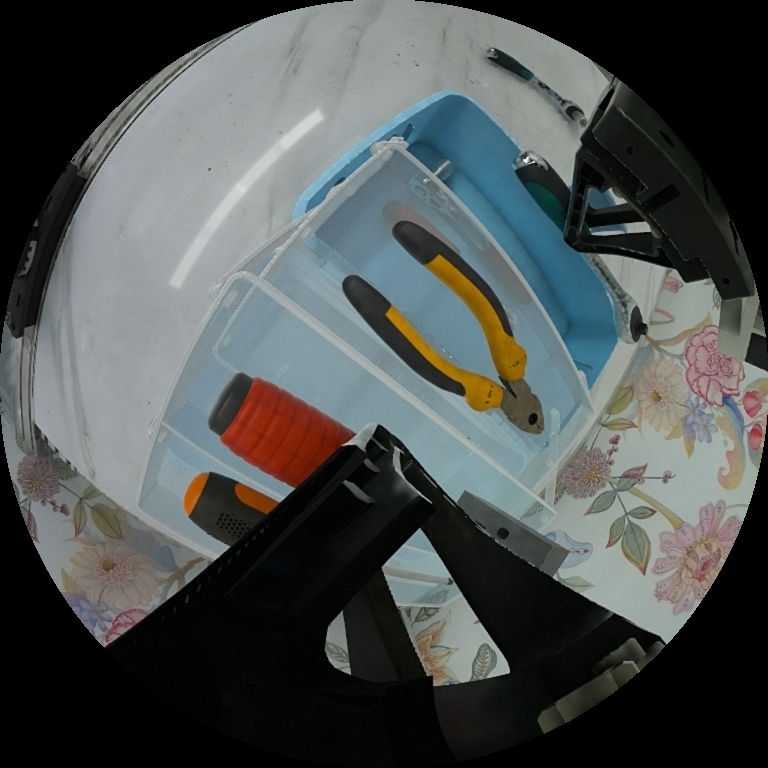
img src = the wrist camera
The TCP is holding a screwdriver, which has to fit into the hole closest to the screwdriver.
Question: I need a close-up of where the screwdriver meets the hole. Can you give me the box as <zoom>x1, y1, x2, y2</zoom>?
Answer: <zoom>440, 470, 540, 570</zoom>
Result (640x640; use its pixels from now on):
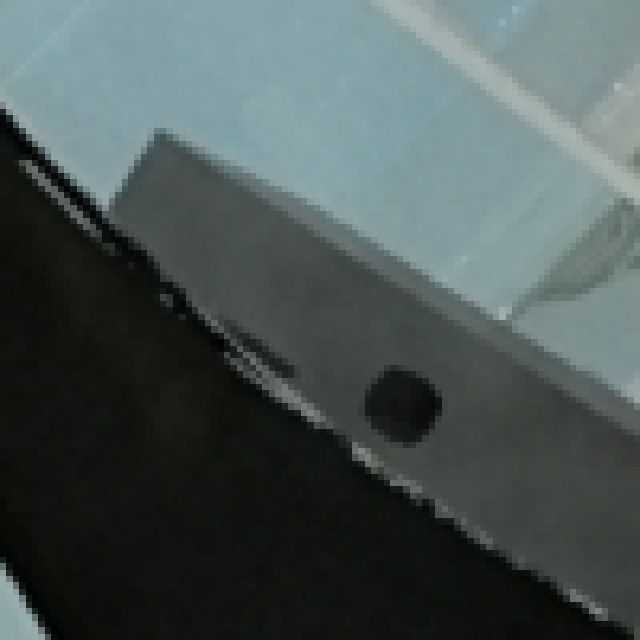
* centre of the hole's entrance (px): [401, 406]
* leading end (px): [280, 361]
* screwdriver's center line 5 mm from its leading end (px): [256, 353]
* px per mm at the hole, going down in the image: 13.0
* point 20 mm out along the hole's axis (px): [269, 361]
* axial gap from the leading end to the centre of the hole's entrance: 4.7 mm
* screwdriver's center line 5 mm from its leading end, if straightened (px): [246, 349]
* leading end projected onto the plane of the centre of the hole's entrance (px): [309, 372]
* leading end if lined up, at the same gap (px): [373, 396]

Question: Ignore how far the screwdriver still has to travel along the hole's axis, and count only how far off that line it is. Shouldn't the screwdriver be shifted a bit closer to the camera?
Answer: Yes
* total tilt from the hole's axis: 11°
